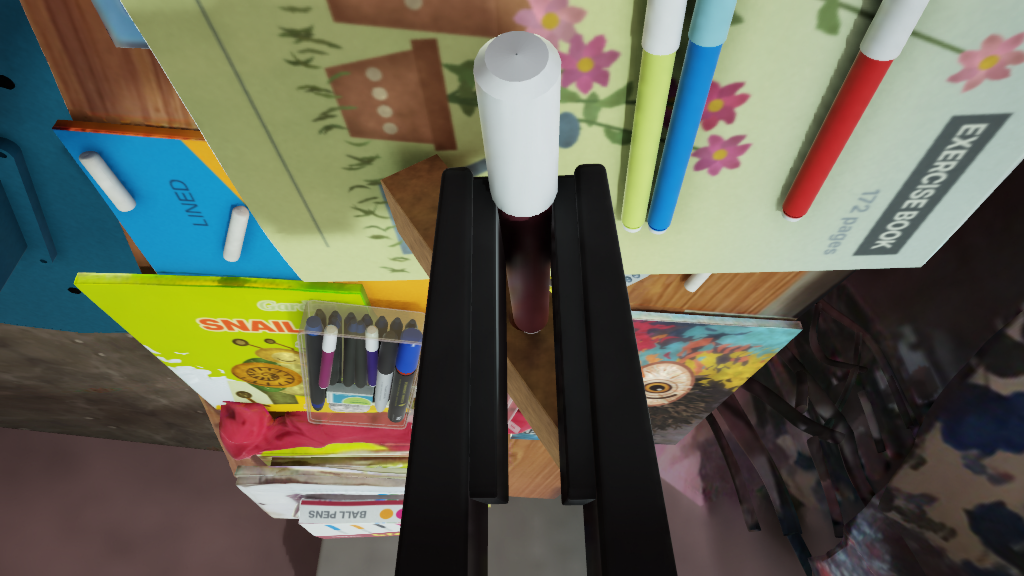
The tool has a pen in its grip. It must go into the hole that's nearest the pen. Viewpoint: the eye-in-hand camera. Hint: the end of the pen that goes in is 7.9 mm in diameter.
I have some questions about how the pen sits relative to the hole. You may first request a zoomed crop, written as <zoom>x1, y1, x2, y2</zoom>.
<zoom>450, 230, 640, 420</zoom>
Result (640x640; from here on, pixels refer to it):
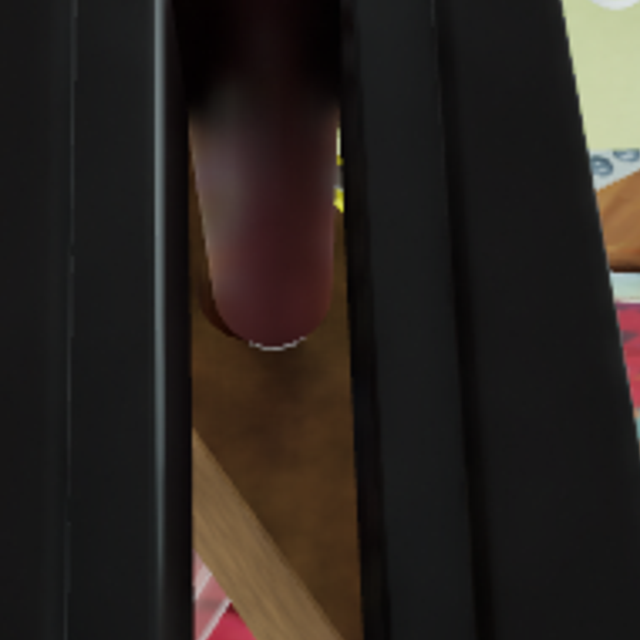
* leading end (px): (274,310)
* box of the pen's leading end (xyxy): [228, 267, 319, 355]
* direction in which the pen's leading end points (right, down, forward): [0.05, 0.35, 0.94]
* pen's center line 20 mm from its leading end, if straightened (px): (265,143)
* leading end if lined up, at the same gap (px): (259,270)
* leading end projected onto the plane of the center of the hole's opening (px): (274,326)

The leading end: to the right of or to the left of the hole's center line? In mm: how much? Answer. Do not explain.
0.9 mm right

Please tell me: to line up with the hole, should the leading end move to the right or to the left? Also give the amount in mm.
0.9 mm left

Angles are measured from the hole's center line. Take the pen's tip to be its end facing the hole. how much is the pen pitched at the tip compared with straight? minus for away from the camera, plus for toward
-14°

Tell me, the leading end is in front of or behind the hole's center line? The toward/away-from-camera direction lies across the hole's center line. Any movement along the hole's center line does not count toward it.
in front
